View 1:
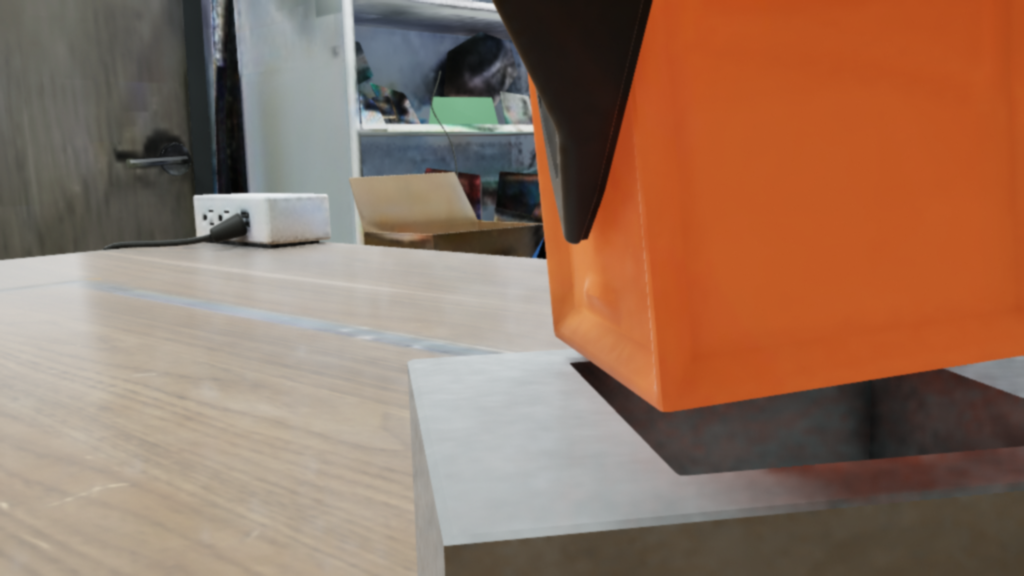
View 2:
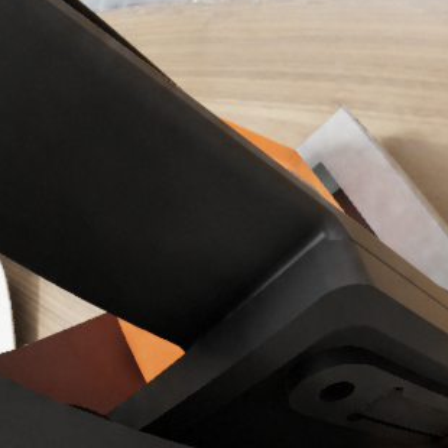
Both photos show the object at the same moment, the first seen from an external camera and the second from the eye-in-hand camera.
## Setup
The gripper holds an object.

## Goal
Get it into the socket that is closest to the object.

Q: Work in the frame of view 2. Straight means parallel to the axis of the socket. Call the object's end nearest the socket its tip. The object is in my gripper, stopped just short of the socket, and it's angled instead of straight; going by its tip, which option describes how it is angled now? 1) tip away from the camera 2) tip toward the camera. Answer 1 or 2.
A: 2

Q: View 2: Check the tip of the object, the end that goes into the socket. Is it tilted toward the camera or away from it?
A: Toward the camera

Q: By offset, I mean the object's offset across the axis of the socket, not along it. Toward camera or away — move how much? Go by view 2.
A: 4.8 mm toward the camera.

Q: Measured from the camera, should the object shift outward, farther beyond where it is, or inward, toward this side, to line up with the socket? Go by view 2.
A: Inward

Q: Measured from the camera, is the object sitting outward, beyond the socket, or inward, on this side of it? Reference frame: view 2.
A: Outward

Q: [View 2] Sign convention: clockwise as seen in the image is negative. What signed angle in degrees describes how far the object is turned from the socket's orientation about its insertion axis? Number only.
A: 2

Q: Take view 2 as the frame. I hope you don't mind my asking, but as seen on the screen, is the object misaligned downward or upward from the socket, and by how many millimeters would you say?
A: Upward, 3.4 mm

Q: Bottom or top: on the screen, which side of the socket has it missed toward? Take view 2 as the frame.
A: top

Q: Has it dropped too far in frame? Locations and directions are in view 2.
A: No
